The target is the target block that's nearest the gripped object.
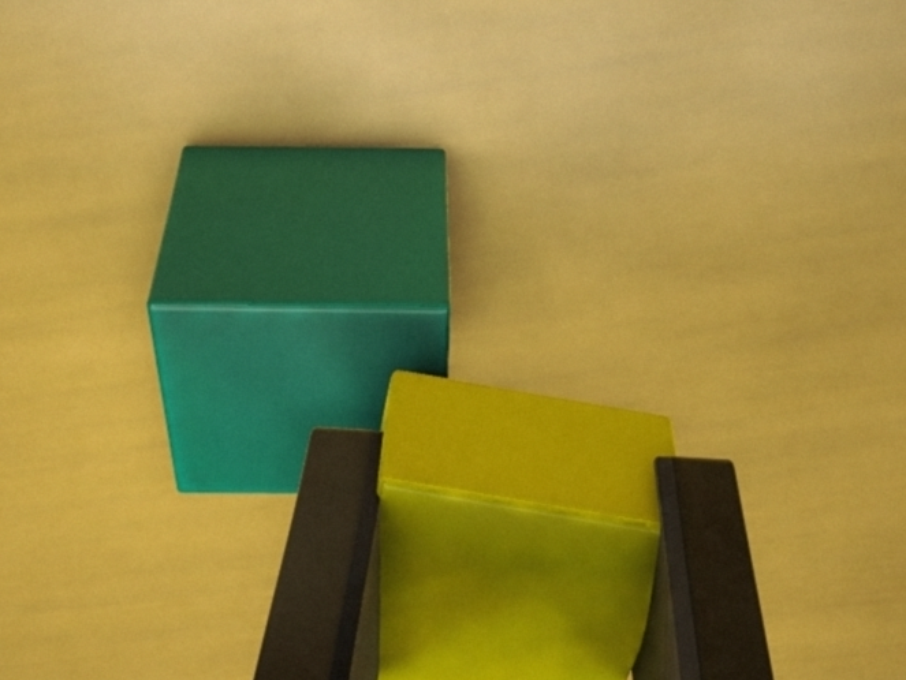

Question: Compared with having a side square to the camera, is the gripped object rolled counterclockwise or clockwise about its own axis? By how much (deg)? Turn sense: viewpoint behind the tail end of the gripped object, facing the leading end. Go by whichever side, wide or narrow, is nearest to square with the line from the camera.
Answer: clockwise, 11.5 deg
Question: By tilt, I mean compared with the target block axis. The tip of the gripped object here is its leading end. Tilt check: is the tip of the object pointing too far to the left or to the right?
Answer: right
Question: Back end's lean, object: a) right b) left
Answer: b
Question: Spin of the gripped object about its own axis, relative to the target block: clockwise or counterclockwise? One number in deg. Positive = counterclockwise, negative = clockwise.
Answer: -8.9
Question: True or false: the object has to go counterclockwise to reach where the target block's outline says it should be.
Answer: True.
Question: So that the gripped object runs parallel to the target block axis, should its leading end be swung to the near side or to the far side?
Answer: near side
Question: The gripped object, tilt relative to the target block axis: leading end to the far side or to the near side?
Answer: far side
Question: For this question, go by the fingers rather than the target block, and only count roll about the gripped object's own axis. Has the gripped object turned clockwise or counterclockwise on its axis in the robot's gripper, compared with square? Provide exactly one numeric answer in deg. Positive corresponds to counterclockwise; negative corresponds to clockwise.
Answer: -8.8
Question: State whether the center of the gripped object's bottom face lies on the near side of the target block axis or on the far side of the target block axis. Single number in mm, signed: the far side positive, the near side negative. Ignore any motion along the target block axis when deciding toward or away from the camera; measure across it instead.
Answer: -0.8
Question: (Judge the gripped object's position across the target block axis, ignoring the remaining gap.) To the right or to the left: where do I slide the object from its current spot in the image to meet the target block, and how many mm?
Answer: To the left, 19.7 mm
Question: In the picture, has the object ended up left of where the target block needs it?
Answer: No
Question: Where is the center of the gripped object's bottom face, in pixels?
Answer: [504, 495]
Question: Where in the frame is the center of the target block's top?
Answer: [304, 407]
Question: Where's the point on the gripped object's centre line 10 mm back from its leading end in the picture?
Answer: [503, 571]
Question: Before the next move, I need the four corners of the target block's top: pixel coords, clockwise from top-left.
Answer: [142, 303], [452, 305], [445, 497], [175, 496]
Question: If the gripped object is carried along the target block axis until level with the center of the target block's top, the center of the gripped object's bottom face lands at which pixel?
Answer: [498, 403]
